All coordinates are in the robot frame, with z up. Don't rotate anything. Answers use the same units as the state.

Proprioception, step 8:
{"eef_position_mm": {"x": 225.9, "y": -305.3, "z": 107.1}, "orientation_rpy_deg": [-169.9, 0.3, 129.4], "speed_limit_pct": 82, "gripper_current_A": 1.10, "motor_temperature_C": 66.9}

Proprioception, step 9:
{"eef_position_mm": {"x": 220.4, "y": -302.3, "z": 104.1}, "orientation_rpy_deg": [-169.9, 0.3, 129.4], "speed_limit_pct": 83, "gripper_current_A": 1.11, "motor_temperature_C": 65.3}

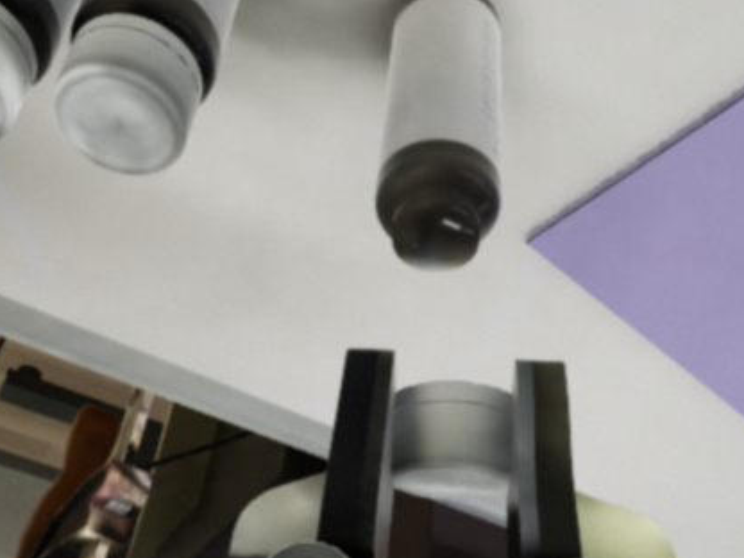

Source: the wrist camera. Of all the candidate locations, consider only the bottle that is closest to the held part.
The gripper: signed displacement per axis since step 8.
{"x": -5.5, "y": 3.0, "z": -3.0}
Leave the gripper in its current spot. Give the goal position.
{"x": 220.4, "y": -302.3, "z": 104.1}
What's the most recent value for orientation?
[-169.9, 0.3, 129.4]
